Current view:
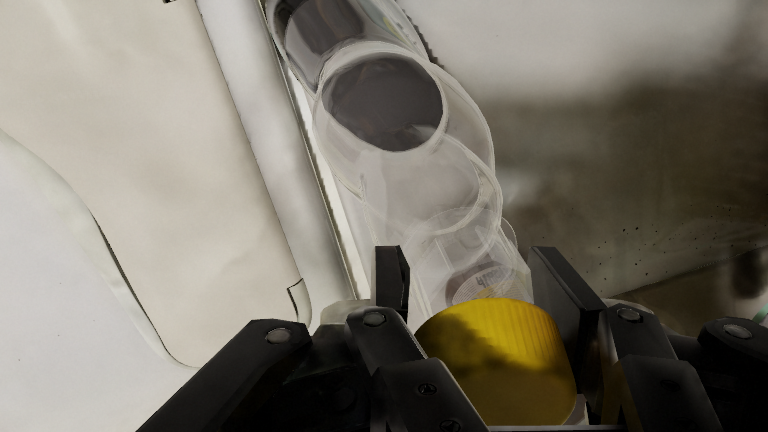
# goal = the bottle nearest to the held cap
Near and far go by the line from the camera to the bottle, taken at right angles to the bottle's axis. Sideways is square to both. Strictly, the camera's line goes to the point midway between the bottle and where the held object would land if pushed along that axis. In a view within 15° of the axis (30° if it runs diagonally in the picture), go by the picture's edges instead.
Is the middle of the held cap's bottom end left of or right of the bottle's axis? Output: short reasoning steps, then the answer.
Leading end at (483, 348), bottle at (480, 303)
Gap along the axis ≈ 14.0 mm
Pushed straight on, it lands at (464, 308)
Its miss has a component of 16.1 px left
Scale that way ≈ 4.05 px/mm
Offset = 16.1 / 4.05 = 4.0 mm
So: Left
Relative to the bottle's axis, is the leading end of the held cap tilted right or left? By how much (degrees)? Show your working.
Leading end at (483, 348)
10 mm back along its center line: (491, 385)
If it were straight, that would be at (498, 380)
The difference has a component of 8.5 px left
At about 4.63 px/mm, that's 8.5 / 4.63 = 1.8 mm
Its tail end leans asin(1.8 / 10) = 10° that way, so its leading end points right
So: Right, 10°
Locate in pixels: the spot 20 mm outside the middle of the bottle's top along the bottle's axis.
(509, 362)
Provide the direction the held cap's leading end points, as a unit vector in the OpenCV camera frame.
[-0.05, -0.64, 0.77]
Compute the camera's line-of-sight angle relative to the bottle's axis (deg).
46°
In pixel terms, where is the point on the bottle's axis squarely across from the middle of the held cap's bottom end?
(500, 343)
